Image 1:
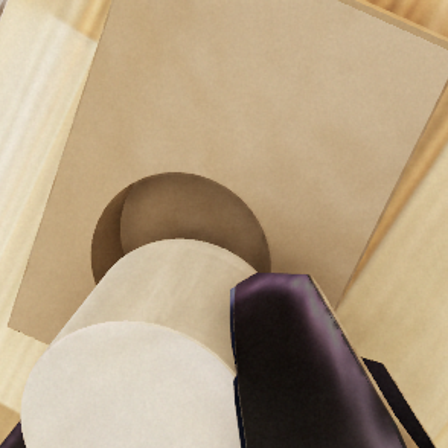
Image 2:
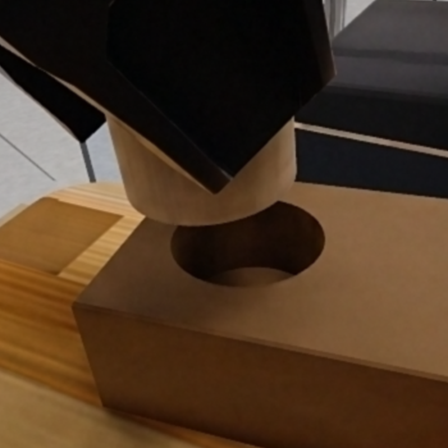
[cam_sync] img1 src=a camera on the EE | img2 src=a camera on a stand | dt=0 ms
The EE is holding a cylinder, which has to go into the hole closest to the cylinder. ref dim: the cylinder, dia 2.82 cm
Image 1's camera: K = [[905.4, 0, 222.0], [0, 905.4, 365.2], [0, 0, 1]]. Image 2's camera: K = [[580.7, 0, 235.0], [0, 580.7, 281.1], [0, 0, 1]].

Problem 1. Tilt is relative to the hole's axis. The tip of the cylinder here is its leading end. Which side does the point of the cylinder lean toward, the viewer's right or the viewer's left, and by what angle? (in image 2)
The viewer's right, 2.8°
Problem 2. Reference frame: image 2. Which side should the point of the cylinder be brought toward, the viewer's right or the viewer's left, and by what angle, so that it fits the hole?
The viewer's left, 2.8°
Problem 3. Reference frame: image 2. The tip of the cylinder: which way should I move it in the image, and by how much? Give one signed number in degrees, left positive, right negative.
2.8°
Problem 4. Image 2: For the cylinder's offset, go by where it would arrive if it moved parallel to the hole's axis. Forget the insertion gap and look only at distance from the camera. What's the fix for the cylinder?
Move it away from the camera.
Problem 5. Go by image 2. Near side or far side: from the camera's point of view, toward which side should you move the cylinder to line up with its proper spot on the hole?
Far side
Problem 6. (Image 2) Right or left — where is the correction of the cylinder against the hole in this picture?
Right
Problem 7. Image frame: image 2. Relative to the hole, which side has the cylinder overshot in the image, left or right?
Left
